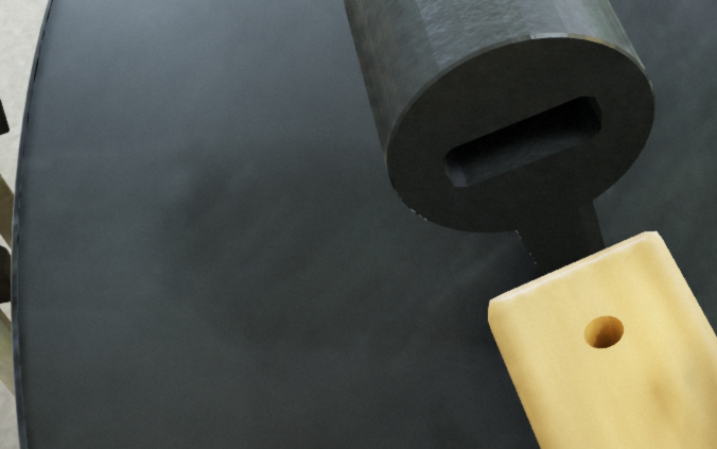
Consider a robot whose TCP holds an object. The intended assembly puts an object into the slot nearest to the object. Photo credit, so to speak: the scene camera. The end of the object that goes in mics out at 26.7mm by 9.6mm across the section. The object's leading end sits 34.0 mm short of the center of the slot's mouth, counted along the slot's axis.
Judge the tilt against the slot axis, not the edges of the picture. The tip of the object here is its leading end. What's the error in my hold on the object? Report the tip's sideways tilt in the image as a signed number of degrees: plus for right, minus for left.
-4°
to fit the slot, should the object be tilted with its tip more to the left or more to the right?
right
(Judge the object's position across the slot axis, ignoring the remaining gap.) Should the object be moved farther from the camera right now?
Yes
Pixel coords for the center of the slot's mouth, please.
(523, 143)
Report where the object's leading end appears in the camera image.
(571, 275)
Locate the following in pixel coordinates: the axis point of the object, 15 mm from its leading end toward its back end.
(613, 362)
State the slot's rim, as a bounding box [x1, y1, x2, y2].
[435, 90, 608, 192]
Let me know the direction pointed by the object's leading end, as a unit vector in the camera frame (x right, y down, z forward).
[-0.26, -0.68, 0.69]
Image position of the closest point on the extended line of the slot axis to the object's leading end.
(586, 305)
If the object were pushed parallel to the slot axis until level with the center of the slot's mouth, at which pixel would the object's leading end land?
(507, 111)
